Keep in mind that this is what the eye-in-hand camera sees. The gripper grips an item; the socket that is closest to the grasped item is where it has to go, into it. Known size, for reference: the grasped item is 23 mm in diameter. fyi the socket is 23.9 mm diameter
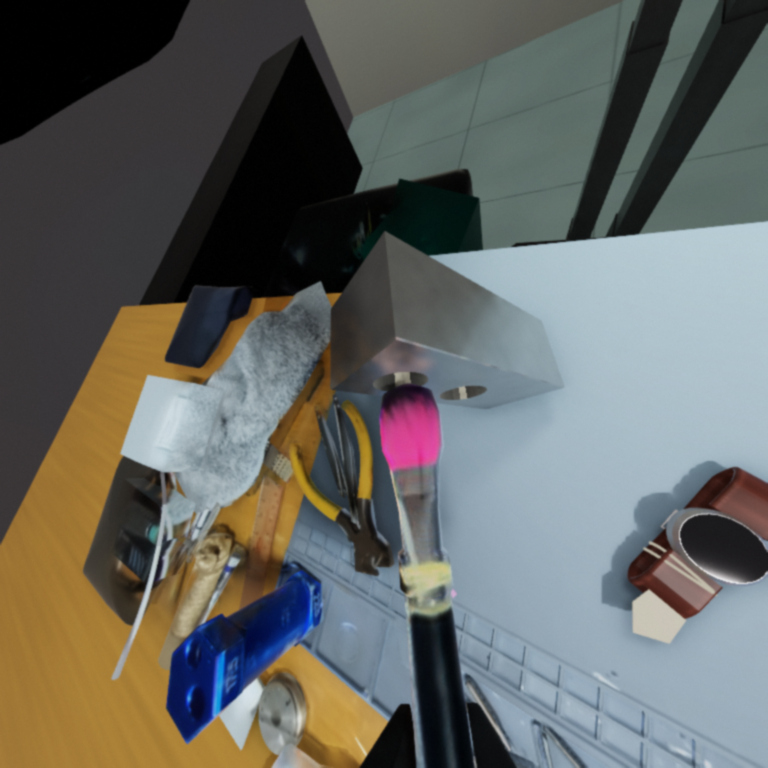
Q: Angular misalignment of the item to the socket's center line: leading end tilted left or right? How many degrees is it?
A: Right, 1 degree

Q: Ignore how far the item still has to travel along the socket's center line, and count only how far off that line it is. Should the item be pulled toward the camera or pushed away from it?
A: pushed

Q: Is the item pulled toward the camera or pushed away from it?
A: pulled
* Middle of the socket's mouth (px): [400, 382]
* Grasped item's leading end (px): [406, 387]
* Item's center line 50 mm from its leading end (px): [420, 530]
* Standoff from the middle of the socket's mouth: 0.44 cm
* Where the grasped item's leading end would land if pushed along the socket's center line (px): [405, 376]
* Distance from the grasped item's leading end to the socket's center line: 0.71 cm
